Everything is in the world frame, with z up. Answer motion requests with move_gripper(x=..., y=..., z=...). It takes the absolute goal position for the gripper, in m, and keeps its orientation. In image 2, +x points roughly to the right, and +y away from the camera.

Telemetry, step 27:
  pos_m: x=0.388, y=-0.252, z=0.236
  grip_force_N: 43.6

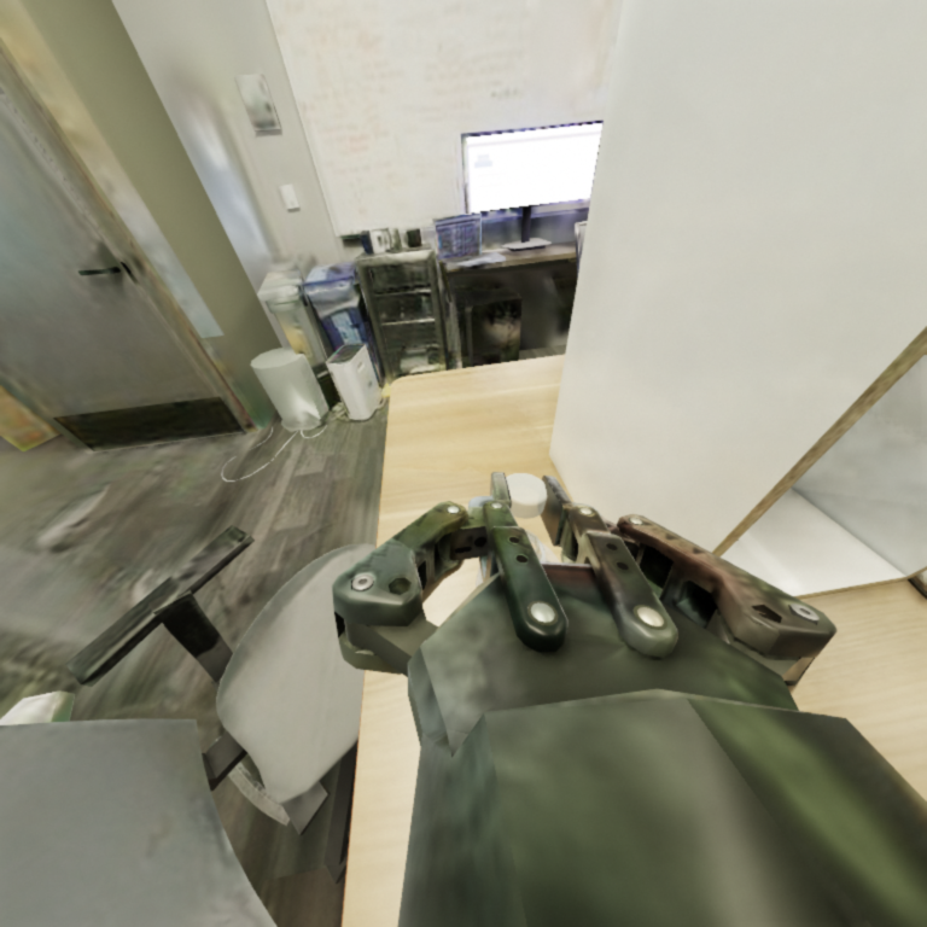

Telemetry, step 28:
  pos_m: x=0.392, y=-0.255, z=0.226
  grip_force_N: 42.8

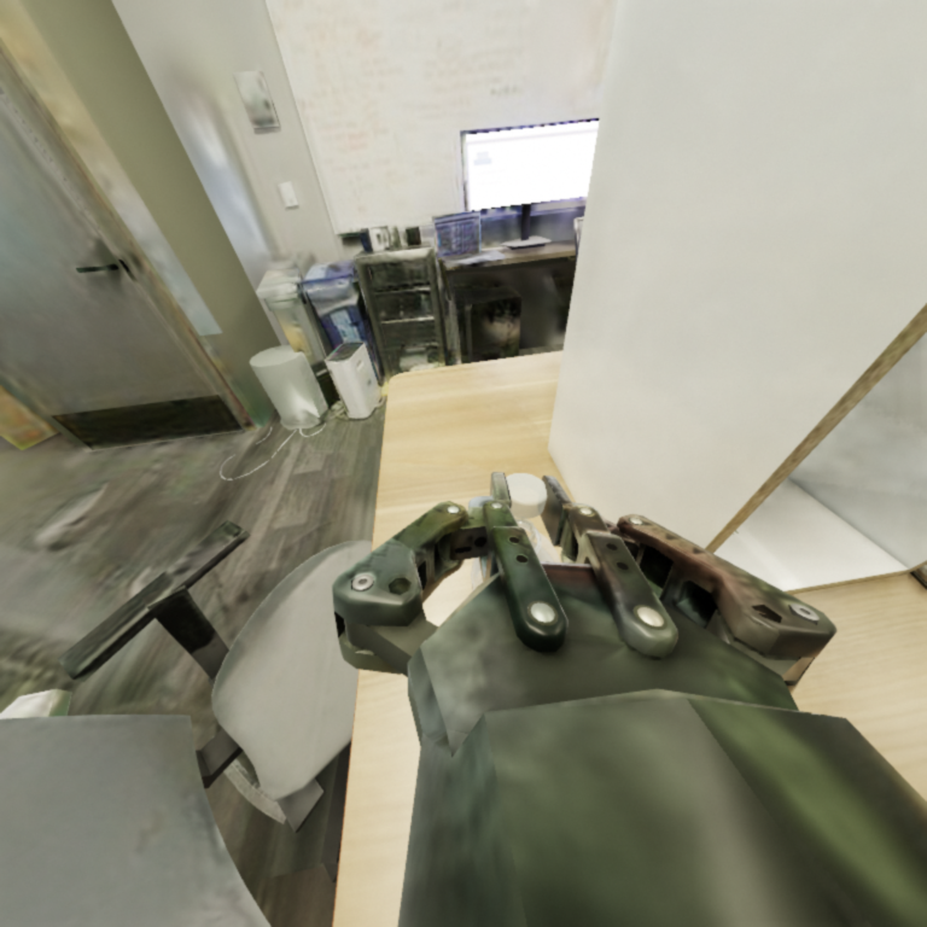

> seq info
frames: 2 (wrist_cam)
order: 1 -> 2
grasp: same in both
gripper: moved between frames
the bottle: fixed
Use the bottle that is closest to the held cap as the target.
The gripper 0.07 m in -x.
move_gripper(x=0.322, y=-0.255, z=0.226)
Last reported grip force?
42.8 N
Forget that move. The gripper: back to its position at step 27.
move_gripper(x=0.388, y=-0.252, z=0.236)
